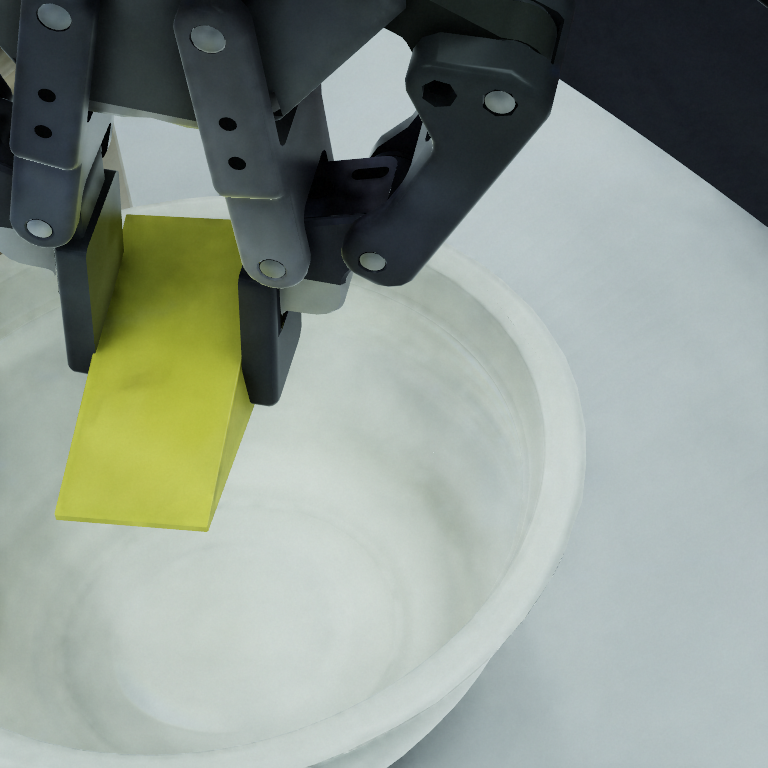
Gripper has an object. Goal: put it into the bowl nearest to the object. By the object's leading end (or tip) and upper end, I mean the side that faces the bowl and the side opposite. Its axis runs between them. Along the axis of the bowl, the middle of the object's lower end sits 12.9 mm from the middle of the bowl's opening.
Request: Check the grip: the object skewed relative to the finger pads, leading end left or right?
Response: Right
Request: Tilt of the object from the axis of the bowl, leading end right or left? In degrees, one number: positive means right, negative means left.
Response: -1
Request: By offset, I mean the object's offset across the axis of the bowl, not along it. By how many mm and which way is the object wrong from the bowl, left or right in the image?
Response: 1.5 mm left
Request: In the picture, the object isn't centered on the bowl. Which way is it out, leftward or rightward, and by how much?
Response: Leftward, 1.5 mm
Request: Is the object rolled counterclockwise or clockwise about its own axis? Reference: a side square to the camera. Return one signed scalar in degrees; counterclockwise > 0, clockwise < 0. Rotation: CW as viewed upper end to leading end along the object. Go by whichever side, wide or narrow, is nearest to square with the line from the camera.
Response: -23
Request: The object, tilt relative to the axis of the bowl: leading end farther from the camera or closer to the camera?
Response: Closer
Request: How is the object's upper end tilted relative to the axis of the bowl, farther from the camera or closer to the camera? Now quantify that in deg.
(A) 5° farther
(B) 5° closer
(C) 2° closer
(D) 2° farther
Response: A
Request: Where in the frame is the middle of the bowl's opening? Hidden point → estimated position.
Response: (192, 459)
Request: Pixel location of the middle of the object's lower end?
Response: (175, 417)
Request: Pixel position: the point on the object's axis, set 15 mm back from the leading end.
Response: (163, 358)
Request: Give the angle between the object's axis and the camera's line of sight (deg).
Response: 50
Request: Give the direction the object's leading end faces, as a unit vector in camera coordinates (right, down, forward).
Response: [0.09, 0.75, 0.65]
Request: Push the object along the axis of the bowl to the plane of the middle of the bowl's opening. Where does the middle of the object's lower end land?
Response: (185, 462)
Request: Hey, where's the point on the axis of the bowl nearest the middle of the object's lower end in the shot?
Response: (182, 414)
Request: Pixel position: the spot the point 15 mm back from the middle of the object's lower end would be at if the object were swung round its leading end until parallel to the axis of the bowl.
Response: (162, 363)
